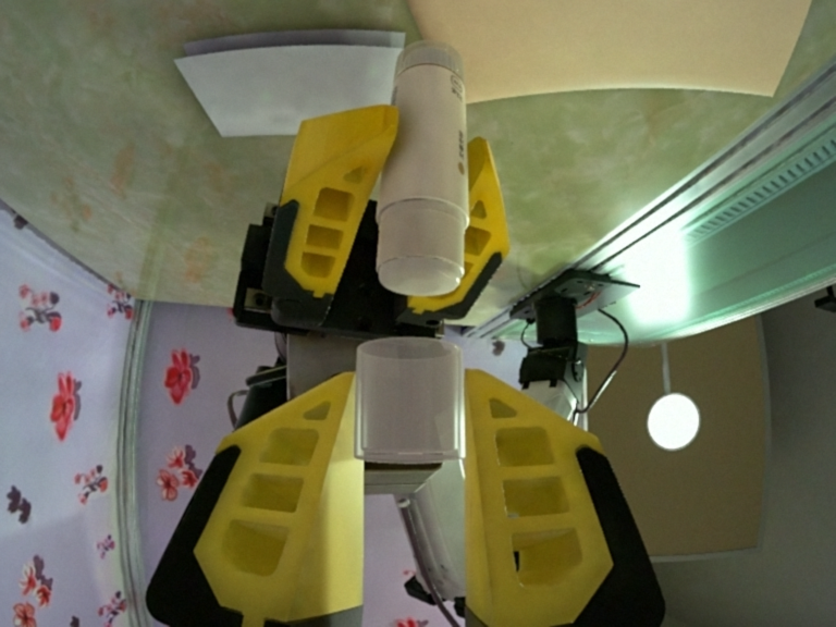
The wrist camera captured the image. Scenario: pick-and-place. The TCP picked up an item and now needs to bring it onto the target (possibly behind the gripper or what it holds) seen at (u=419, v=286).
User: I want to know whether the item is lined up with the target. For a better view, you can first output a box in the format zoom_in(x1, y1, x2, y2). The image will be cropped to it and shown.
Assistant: zoom_in(270, 160, 570, 460)
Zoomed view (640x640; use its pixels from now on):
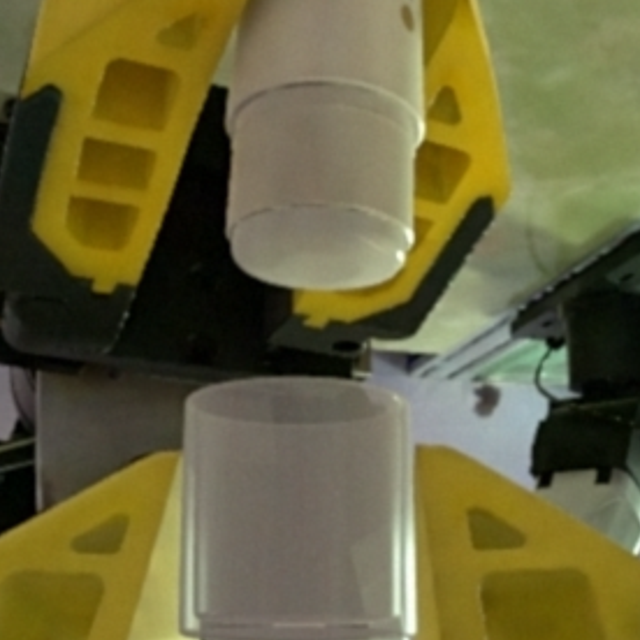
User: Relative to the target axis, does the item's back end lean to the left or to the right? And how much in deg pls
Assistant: 2° right
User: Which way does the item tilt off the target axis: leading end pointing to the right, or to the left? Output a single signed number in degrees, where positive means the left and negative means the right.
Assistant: +2
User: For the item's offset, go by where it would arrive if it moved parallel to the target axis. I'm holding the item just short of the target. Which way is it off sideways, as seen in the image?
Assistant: Left.
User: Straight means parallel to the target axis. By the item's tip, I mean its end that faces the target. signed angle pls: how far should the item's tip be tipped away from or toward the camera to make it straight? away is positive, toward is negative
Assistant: -2°
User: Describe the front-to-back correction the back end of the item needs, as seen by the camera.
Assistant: Leaning away from the camera
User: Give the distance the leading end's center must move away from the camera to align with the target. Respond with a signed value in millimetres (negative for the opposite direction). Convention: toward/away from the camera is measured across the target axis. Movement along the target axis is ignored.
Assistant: -0.2
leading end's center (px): (297, 404)
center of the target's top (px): (319, 269)
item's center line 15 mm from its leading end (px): (297, 536)
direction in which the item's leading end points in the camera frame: [0.00, -0.95, 0.31]
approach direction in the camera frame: [0.03, -0.96, 0.27]
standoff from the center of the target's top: 16.2 mm
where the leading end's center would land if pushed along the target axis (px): (302, 269)
